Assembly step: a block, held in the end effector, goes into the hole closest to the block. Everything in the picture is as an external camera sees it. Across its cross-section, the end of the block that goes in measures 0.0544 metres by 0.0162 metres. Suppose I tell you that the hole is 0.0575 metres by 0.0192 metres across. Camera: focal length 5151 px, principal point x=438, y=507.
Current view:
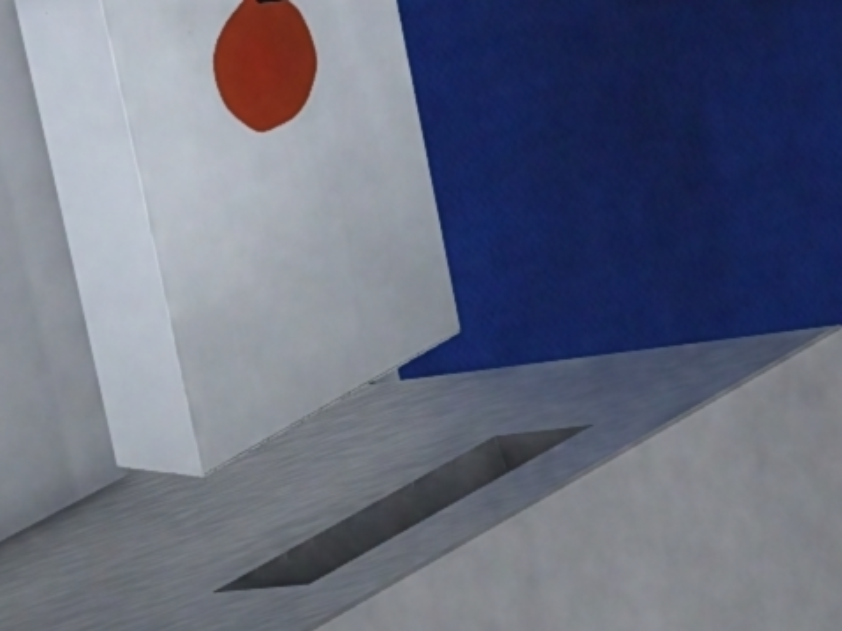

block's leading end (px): x=292, y=398
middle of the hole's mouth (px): x=405, y=507
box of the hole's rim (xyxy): [210, 424, 593, 592]
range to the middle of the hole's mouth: 68.6 cm
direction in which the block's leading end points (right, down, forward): [0.18, 0.92, 0.34]
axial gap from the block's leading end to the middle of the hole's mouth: 14.5 mm
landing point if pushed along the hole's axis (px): x=325, y=496
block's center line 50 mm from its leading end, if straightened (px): x=175, y=53
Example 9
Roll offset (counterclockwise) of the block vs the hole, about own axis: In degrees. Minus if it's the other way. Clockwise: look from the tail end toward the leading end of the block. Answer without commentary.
2
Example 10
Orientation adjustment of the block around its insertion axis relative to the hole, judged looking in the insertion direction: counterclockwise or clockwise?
clockwise
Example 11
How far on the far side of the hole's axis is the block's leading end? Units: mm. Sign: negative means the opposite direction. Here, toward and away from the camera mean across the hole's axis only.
23.7
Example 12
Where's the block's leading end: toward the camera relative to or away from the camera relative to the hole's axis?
away
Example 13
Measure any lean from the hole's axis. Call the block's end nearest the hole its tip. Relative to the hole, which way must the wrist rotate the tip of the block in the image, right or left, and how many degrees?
Right, 7 degrees
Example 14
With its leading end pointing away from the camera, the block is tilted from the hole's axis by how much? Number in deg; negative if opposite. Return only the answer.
8
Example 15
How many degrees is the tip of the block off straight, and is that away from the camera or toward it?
8°, away from the camera
